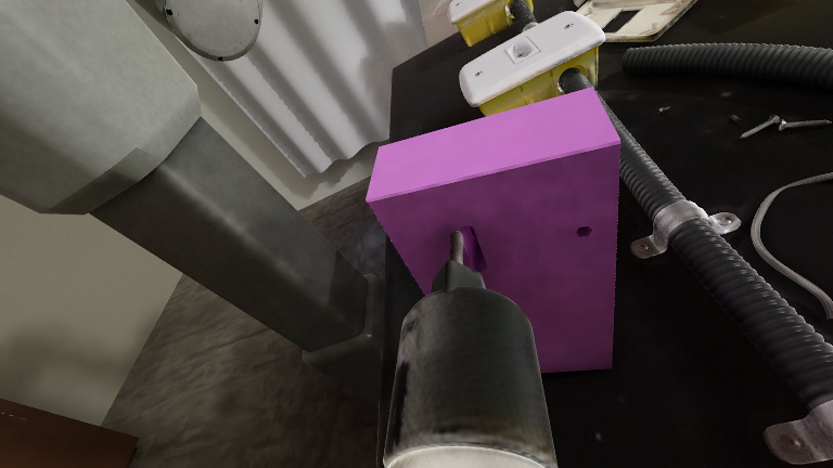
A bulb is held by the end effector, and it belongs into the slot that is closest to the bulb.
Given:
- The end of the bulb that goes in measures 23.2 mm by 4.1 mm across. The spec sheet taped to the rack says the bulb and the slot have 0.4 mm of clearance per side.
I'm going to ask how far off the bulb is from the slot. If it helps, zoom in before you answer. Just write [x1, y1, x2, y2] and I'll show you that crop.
[240, 38, 670, 468]
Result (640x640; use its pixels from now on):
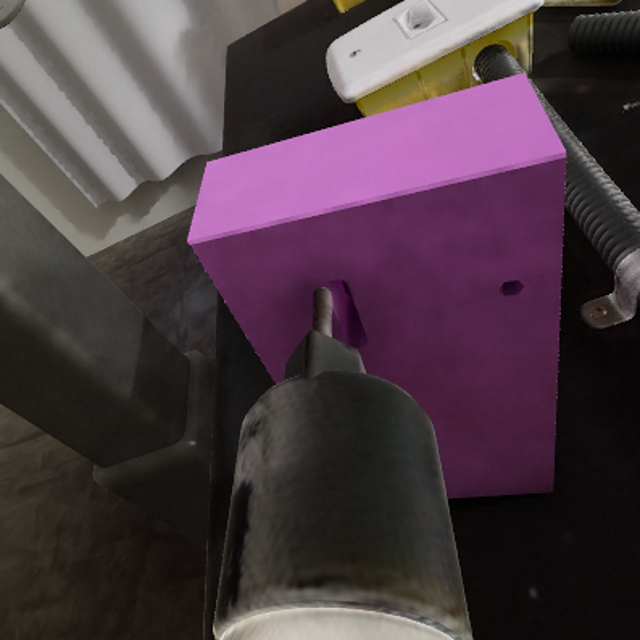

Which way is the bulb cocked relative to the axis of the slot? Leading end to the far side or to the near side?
Far side

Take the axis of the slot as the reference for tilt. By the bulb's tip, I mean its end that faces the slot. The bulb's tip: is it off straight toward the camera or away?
Away, by 8°.

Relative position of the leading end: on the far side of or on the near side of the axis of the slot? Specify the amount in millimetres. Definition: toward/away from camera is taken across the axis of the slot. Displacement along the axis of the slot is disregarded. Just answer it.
0 mm

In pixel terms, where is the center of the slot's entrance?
[347, 316]

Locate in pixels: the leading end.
[333, 324]

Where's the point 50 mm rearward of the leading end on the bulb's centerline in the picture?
[339, 553]

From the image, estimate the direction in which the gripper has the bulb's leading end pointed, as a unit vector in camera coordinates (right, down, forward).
[0.08, -0.63, 0.77]

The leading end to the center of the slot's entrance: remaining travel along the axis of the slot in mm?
2 mm

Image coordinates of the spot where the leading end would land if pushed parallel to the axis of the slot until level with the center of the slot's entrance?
[333, 317]

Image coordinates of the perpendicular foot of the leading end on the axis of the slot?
[347, 323]
